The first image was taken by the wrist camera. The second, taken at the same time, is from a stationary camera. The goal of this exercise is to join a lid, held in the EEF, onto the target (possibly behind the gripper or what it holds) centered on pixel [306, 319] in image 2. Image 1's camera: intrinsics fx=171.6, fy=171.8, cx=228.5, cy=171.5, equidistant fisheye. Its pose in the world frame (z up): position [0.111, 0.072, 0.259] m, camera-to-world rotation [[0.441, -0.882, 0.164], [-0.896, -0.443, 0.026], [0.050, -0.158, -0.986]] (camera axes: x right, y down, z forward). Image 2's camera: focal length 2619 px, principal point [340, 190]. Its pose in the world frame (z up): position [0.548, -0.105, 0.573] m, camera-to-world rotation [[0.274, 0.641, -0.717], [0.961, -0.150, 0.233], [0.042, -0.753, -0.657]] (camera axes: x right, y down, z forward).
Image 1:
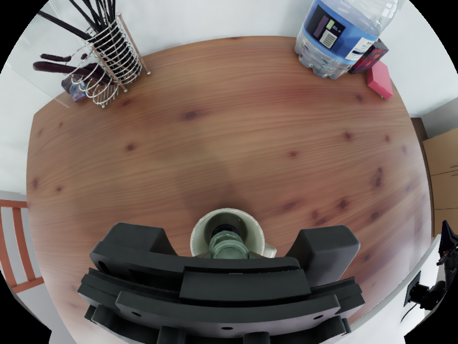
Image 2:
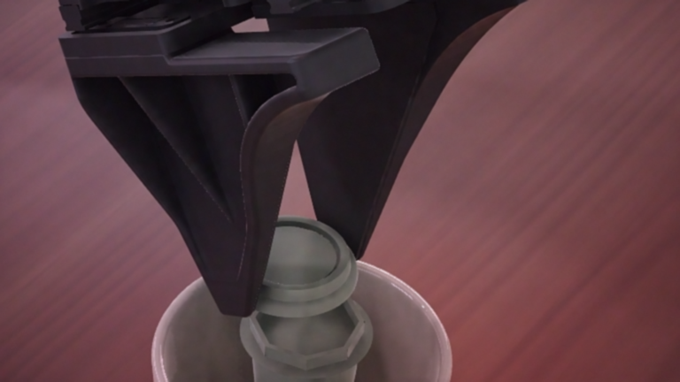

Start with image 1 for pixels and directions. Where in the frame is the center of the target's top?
[226, 248]
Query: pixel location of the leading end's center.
[230, 257]
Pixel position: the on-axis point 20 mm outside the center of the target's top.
[227, 254]
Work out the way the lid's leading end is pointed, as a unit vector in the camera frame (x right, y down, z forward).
[0.00, 0.14, 0.99]
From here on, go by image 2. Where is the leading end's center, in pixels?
[289, 272]
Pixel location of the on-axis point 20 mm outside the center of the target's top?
[309, 264]
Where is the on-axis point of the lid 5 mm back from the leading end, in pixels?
[290, 258]
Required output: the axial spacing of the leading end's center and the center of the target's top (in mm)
14.8
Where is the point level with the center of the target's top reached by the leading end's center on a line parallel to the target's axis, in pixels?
[287, 313]
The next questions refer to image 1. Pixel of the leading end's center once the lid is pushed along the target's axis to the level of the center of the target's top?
[229, 253]
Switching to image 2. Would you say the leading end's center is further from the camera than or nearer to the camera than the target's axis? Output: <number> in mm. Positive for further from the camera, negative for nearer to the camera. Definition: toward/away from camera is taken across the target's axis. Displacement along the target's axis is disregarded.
1.9
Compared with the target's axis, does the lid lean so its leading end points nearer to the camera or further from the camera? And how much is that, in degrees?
3° nearer
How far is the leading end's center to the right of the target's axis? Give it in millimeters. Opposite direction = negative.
-5.2
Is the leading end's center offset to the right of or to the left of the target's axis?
Left
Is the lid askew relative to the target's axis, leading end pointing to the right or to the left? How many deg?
1° left
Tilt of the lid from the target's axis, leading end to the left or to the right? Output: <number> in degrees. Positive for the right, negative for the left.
-1
